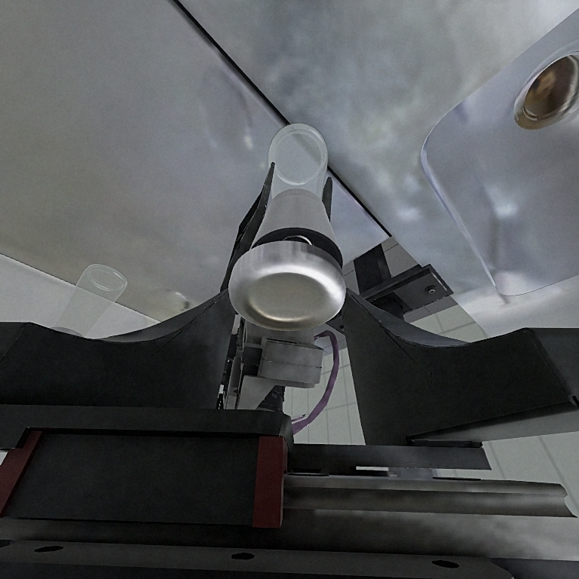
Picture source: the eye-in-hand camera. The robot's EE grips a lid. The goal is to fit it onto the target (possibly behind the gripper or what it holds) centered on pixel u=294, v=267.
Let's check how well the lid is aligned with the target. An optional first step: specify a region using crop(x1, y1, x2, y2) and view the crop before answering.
crop(180, 170, 360, 350)
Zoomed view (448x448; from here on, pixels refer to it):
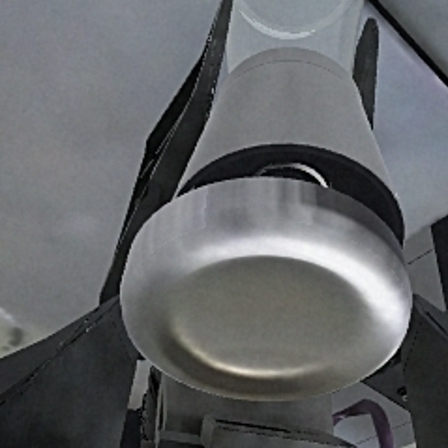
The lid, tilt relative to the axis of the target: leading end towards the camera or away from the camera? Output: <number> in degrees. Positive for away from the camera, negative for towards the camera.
0
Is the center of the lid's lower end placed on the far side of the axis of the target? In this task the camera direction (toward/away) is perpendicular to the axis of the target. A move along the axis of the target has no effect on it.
No
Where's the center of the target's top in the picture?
(285, 242)
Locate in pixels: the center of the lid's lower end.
(266, 287)
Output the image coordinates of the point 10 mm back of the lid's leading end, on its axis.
(265, 320)
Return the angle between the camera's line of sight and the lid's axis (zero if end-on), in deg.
48
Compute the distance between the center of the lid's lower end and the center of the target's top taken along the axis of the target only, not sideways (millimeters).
20.1
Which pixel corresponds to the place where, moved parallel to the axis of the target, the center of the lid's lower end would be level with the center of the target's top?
(269, 228)
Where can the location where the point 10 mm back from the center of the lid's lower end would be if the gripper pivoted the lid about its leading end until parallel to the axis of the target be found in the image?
(264, 320)
